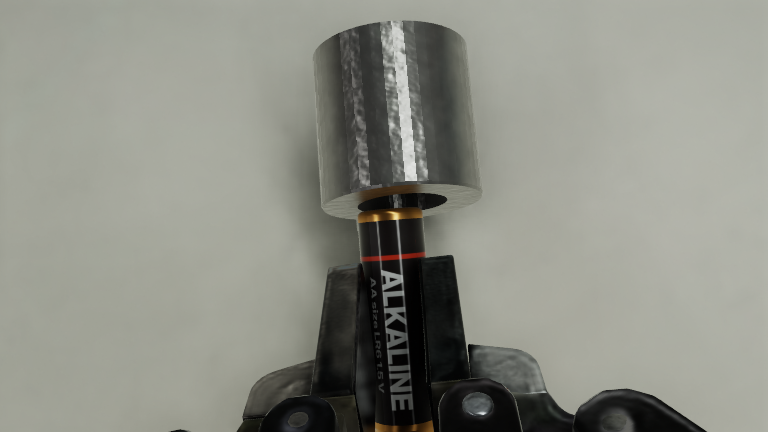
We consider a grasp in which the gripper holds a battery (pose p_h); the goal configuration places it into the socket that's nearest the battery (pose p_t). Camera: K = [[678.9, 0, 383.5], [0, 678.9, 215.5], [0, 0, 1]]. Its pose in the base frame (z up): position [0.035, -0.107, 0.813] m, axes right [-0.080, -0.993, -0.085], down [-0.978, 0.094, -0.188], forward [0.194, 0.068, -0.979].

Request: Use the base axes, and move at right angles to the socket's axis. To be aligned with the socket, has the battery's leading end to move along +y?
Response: no
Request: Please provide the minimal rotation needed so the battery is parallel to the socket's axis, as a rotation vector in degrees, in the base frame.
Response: [0, 10, 1]
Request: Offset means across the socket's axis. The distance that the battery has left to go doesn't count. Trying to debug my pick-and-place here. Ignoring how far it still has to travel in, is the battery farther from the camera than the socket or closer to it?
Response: Closer
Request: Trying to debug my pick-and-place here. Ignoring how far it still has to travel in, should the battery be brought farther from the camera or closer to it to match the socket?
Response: Farther
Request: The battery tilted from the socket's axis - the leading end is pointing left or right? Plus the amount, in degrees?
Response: 0 deg
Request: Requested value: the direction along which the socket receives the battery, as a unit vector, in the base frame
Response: [1.00, 0.00, 0.00]
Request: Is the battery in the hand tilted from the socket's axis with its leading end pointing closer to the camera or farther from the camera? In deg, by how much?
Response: closer, 10 deg
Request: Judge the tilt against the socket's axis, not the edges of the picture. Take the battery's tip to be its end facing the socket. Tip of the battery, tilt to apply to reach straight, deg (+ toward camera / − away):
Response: -10°
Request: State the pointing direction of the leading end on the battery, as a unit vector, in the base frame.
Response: [0.99, -0.01, 0.17]
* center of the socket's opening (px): [402, 203]
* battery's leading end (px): [389, 209]
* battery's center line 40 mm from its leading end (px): [404, 397]
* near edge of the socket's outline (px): [401, 193]
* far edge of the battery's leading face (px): [389, 210]
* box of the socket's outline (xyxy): [357, 193, 447, 213]
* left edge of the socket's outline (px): [356, 207]
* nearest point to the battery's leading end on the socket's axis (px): [402, 210]
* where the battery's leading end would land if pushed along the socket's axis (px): [389, 203]
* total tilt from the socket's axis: 10 deg
